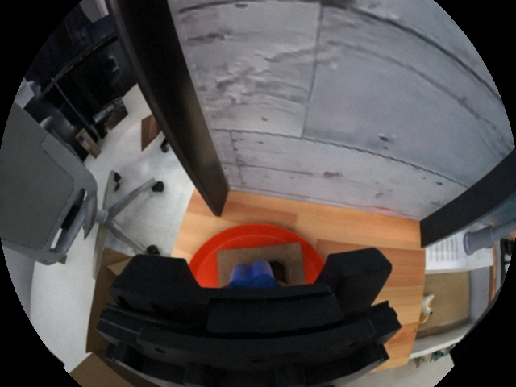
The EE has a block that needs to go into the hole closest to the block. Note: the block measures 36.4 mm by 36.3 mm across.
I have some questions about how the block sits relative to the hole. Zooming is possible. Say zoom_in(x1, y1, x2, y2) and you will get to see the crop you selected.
zoom_in(220, 230, 330, 340)
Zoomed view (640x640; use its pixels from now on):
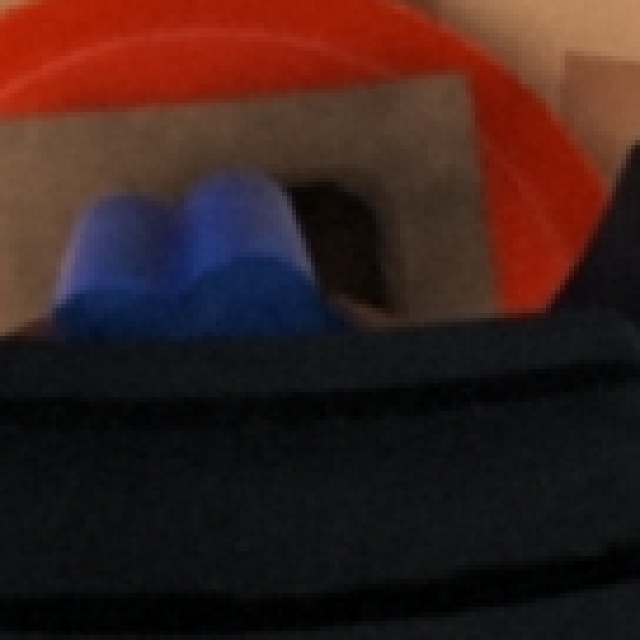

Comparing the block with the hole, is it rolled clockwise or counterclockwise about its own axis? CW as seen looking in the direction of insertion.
Counterclockwise

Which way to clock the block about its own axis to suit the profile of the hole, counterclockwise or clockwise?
Clockwise

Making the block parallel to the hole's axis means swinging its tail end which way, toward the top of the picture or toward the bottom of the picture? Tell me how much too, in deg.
Up, 22 degrees

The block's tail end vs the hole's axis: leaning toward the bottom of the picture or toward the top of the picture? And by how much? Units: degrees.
Down, 22 degrees

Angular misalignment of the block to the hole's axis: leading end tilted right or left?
Left

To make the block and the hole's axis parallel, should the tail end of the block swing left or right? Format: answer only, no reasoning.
Left
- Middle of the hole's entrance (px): [288, 283]
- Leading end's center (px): [194, 281]
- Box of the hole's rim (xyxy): [177, 174, 401, 390]
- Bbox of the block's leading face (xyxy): [60, 158, 324, 392]
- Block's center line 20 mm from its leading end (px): [196, 332]
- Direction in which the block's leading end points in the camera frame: [-0.04, 0.08, 1.00]

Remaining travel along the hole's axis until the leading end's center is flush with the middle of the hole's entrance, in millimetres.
Hard to tell when looking along the axis: probably 15 to 35 mm. A side view would settle it.
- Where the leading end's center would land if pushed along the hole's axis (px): [205, 280]
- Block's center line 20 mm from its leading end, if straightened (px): [181, 283]
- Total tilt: 23 degrees
